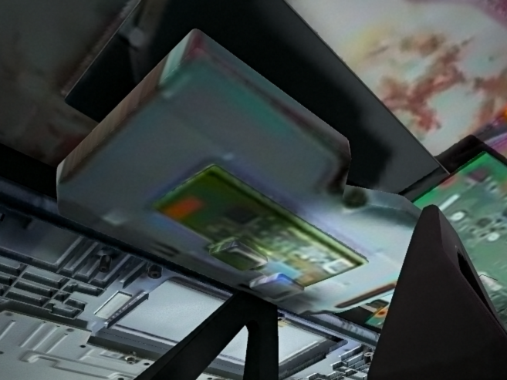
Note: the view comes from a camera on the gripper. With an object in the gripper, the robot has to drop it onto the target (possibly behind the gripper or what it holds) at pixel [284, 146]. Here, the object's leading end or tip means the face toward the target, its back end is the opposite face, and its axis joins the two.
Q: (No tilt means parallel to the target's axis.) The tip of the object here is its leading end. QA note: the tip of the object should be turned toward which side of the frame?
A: Left
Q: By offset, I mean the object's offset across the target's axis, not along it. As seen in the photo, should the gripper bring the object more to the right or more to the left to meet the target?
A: It should bring it more to the right.
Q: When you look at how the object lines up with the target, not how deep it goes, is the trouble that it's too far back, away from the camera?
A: Yes
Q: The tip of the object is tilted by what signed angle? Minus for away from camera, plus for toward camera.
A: +6°
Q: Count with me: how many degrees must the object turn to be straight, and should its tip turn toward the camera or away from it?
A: 6 degrees, away from the camera.
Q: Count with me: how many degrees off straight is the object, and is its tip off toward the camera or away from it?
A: 6 degrees, toward the camera.
